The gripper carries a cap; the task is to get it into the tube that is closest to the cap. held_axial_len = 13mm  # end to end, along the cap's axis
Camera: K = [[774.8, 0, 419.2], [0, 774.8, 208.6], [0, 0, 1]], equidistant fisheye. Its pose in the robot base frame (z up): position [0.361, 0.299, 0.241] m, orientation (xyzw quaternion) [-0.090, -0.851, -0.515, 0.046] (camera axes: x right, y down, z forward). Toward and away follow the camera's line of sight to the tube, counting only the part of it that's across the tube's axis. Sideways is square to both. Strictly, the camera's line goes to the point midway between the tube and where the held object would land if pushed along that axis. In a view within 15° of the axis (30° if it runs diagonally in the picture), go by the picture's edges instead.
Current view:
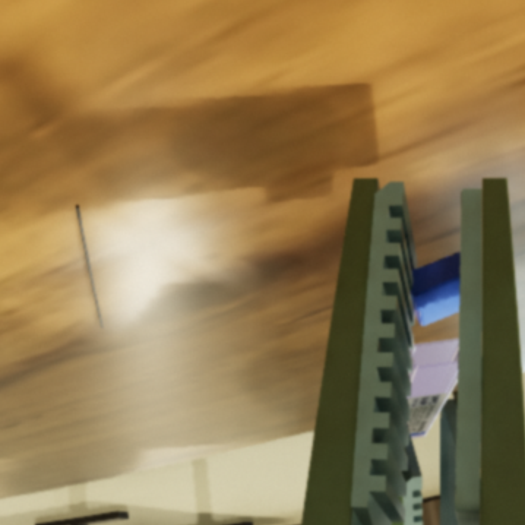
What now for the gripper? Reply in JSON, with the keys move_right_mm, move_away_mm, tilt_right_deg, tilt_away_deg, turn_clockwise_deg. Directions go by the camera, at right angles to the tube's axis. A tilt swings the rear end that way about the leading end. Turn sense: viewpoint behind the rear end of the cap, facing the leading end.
{"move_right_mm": 2.4, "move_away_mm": -5.2, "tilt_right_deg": 12, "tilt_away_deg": -4, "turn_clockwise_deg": 13}
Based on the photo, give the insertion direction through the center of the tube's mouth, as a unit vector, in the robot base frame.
[0.21, 0.98, -0.02]
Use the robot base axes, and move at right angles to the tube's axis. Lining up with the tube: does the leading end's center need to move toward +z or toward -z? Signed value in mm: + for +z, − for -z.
6
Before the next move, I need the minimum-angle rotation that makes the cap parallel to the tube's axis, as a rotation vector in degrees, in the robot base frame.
[-9, 2, -9]
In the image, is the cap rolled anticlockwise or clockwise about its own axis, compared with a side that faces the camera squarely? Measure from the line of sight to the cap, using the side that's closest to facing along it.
anticlockwise
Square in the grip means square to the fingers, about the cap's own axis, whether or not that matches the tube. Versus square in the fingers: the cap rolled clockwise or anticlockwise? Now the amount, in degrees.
25° anticlockwise
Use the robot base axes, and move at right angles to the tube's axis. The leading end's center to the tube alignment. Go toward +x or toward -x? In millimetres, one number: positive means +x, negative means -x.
1
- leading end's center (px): (442, 310)
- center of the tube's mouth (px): (439, 353)
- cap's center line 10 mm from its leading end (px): (438, 281)
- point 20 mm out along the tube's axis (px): (456, 314)
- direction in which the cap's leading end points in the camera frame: [0.08, 0.58, 0.81]
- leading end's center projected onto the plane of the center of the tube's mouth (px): (437, 323)
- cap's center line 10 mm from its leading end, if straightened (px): (449, 288)
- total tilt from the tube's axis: 13°
